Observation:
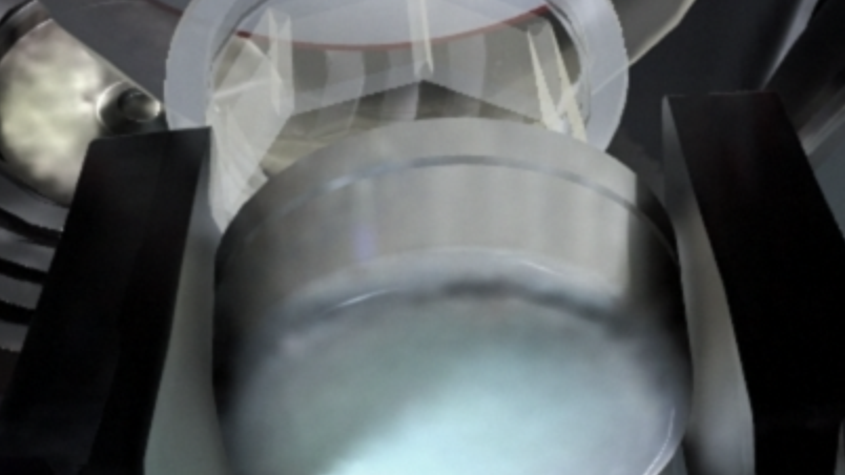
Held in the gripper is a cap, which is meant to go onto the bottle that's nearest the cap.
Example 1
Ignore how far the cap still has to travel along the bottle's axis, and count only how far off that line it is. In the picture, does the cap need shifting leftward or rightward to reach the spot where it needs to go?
It needs shifting leftward.

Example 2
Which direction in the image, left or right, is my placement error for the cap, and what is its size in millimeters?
Right, 1.9 mm

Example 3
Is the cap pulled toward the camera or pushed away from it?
pushed

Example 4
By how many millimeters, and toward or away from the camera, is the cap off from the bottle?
5.2 mm away from the camera.

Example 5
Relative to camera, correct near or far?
Near
